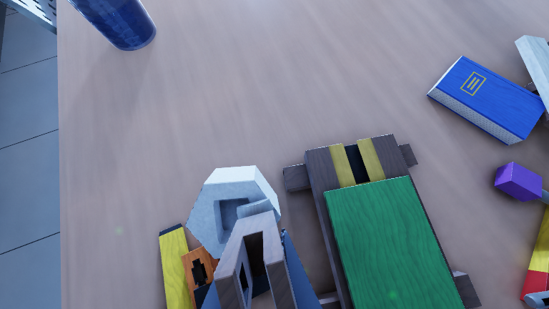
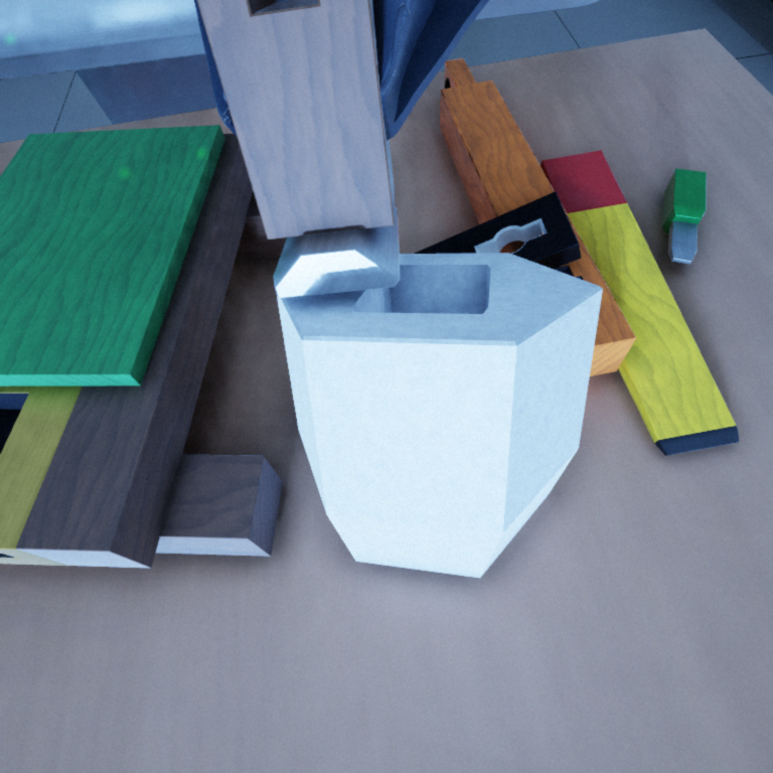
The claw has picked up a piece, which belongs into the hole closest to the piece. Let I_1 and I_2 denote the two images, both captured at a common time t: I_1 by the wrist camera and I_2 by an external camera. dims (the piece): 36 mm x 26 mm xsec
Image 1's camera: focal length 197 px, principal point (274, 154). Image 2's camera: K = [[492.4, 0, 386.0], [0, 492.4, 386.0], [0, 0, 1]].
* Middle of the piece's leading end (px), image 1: (259, 225)
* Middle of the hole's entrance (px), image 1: (233, 221)
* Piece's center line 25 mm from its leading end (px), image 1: (258, 238)
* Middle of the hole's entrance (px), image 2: (428, 285)
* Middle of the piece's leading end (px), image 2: (343, 255)
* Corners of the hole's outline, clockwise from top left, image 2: (385, 265), (491, 264), (488, 314), (348, 312)
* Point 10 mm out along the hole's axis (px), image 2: (427, 240)
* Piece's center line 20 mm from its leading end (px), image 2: (326, 166)
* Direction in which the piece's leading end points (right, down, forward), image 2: [0.12, 0.74, 0.66]
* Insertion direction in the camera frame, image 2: [0.05, 0.88, 0.46]
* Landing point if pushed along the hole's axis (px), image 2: (345, 283)
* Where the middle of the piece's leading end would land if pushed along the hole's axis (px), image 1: (259, 220)
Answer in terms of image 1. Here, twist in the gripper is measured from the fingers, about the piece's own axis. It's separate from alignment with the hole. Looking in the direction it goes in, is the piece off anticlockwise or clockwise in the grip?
anticlockwise
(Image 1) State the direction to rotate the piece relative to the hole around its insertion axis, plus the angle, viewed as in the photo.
clockwise, 10°
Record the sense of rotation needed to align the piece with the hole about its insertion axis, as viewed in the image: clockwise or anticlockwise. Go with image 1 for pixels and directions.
clockwise
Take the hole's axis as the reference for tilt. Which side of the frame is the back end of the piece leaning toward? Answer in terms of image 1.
Left
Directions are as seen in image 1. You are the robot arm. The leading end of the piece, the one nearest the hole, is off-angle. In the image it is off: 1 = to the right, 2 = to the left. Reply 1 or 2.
1
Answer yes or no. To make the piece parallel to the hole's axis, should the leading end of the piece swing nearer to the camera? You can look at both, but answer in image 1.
Yes
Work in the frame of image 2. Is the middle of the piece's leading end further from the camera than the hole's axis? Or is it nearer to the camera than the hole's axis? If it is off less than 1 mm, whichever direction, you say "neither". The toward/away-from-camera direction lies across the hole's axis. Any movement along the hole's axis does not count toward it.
Further
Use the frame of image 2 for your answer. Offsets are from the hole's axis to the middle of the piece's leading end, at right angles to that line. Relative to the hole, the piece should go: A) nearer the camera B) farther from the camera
A
